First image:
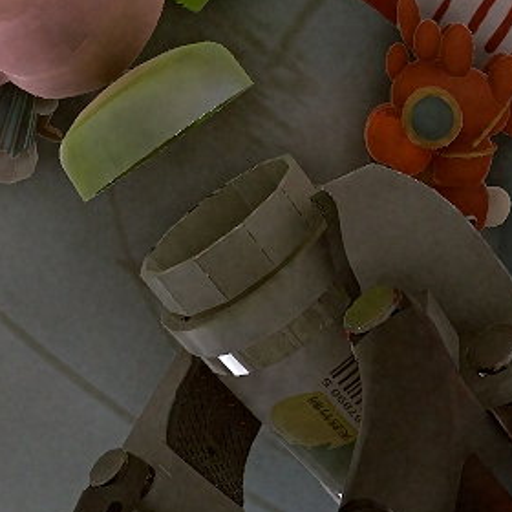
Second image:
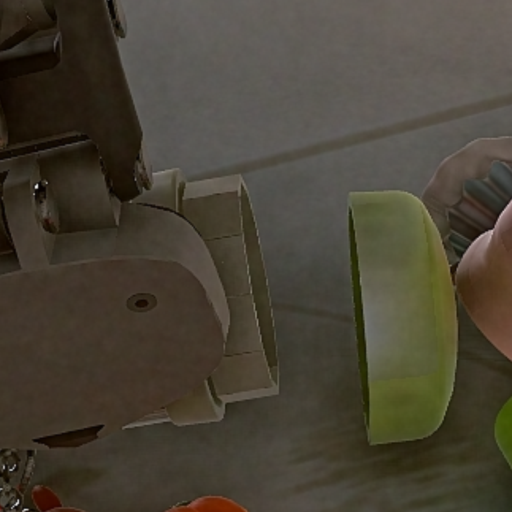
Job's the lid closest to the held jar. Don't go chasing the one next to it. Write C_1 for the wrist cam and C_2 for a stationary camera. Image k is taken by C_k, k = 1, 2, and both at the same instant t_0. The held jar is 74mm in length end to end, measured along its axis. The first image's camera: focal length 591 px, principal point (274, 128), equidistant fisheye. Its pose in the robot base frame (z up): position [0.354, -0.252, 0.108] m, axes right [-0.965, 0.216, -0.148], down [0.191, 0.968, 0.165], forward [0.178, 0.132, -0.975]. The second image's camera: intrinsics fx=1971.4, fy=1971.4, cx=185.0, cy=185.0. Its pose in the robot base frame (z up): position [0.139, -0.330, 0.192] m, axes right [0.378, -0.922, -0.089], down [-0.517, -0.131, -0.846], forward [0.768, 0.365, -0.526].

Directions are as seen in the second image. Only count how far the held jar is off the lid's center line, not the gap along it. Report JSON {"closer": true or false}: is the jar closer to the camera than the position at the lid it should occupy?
{"closer": true}

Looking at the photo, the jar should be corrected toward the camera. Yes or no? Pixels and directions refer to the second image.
No

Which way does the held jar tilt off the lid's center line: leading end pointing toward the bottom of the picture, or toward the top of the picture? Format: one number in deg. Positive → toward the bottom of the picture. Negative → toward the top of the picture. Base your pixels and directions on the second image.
-5

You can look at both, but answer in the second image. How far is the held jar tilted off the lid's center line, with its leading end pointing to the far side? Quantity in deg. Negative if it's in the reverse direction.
-4

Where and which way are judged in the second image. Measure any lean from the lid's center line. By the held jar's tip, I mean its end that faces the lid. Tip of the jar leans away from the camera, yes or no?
No
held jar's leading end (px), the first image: (215, 213)
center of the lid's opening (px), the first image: (169, 142)
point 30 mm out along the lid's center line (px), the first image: (251, 257)
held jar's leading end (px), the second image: (259, 284)
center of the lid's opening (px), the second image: (359, 318)
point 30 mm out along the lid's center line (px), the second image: (184, 331)
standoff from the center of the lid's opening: 16.4 mm
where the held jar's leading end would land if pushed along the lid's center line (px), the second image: (357, 276)
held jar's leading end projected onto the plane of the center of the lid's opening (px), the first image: (165, 142)

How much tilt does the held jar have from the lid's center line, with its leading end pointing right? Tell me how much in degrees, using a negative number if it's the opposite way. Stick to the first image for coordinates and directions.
-2

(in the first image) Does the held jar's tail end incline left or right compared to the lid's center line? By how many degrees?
right, 2°

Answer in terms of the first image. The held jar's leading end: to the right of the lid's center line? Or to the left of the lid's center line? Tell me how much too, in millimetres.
left, 0.6 mm
